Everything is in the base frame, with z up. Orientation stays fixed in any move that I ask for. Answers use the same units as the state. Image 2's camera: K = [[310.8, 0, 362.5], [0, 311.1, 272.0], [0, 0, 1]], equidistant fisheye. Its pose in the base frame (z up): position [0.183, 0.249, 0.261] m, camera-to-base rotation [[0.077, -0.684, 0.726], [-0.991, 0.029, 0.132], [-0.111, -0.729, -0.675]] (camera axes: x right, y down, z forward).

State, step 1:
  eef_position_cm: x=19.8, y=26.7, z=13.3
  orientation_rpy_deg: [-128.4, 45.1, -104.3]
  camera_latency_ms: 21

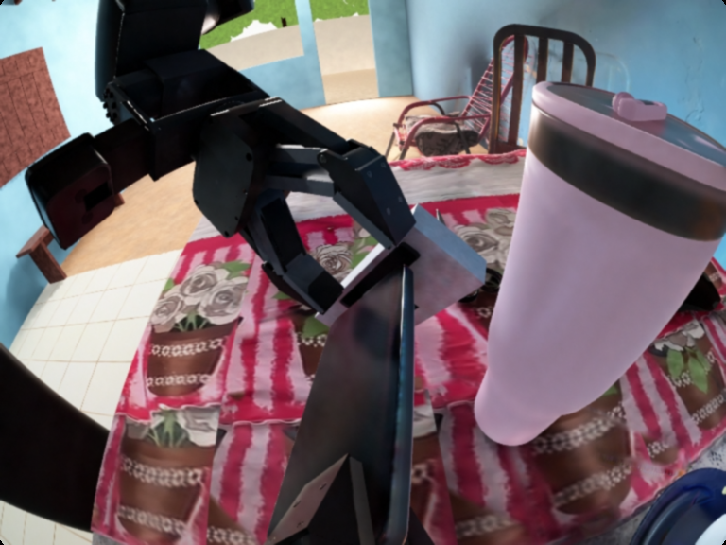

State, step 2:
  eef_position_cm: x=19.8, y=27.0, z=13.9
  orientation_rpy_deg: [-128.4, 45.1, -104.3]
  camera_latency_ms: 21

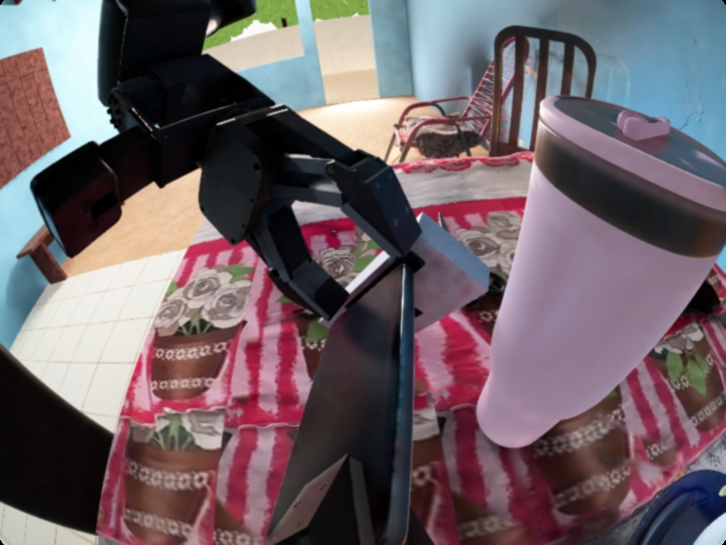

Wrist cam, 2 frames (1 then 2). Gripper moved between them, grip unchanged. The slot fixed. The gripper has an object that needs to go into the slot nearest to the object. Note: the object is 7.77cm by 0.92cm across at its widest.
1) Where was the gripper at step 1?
x=19.8, y=26.7, z=13.3
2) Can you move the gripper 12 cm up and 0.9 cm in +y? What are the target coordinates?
x=19.8, y=27.9, z=25.9
